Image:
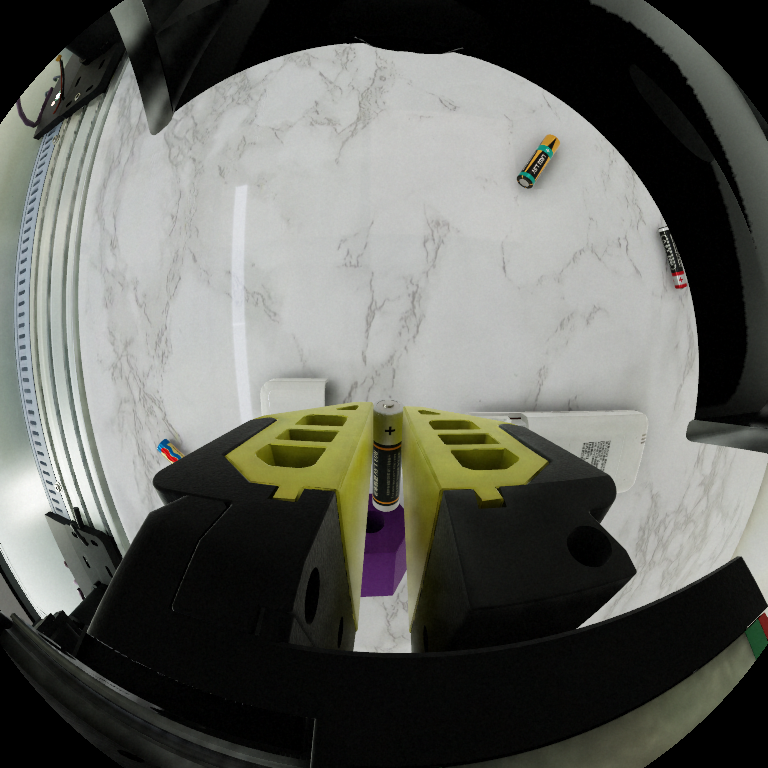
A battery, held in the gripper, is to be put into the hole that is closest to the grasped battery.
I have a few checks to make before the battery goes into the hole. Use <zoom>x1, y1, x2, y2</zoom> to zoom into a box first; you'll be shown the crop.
<zoom>300, 420, 450, 570</zoom>
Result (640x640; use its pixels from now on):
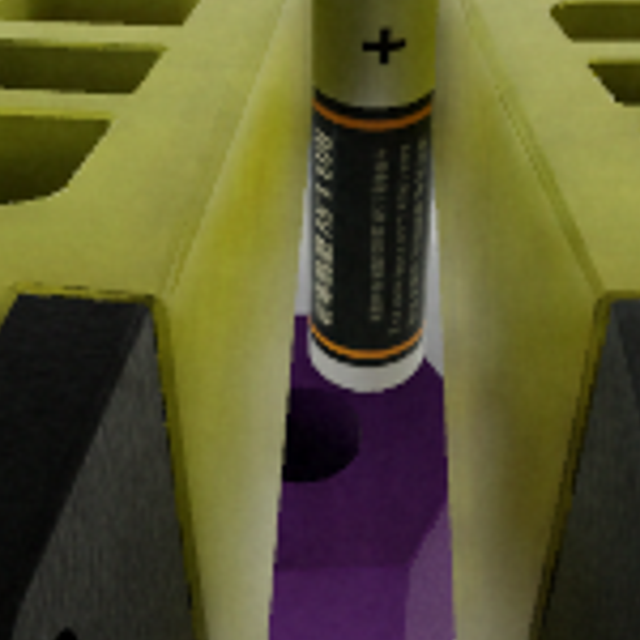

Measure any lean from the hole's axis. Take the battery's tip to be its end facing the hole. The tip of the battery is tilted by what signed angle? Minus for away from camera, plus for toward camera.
+5°

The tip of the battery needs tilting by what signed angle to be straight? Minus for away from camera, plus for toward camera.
-5°

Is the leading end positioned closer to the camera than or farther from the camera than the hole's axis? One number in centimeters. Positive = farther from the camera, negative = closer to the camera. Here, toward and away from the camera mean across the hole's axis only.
0.06

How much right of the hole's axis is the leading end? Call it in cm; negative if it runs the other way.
0.60

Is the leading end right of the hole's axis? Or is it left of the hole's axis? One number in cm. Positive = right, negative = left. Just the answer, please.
0.60

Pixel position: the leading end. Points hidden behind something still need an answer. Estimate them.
(366, 354)

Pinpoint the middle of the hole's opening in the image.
(302, 433)

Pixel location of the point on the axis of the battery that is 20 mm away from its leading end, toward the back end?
(370, 189)

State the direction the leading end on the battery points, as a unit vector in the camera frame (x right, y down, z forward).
[-0.02, 0.90, 0.44]

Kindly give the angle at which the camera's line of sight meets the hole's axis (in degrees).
34

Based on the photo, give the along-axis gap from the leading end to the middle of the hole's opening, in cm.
1.21
